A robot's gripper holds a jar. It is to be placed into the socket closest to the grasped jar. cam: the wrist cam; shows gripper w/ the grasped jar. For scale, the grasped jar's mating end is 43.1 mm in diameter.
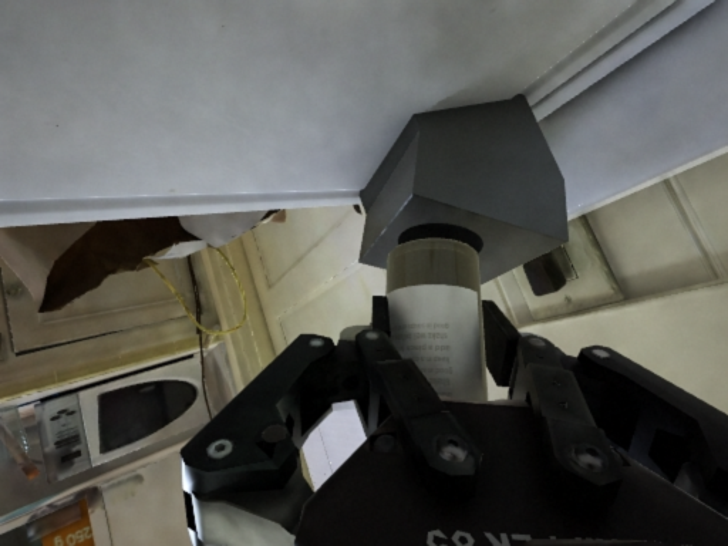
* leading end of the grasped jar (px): [431, 255]
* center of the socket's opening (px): [439, 244]
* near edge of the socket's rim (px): [441, 223]
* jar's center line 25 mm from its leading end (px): [432, 305]
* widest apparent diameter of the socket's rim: 85 px
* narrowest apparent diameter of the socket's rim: 39 px
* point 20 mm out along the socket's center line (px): [436, 278]
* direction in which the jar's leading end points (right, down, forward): [0.05, -0.94, 0.35]
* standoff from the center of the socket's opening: 16.1 mm
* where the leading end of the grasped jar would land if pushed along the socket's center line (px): [434, 226]
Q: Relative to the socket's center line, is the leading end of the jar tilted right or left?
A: left
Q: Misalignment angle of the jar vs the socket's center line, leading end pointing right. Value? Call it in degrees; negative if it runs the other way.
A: -5
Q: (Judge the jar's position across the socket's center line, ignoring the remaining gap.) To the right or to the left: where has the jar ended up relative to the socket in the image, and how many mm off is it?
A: To the left, 3.5 mm
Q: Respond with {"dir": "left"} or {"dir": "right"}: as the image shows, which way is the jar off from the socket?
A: {"dir": "left"}
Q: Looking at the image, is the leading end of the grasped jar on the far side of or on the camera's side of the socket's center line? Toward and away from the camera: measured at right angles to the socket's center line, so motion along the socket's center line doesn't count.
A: camera's side
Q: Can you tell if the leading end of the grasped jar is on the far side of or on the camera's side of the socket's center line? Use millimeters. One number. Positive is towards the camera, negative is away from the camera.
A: 18.8
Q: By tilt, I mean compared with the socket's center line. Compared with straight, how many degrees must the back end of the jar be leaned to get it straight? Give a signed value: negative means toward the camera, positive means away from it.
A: -2°
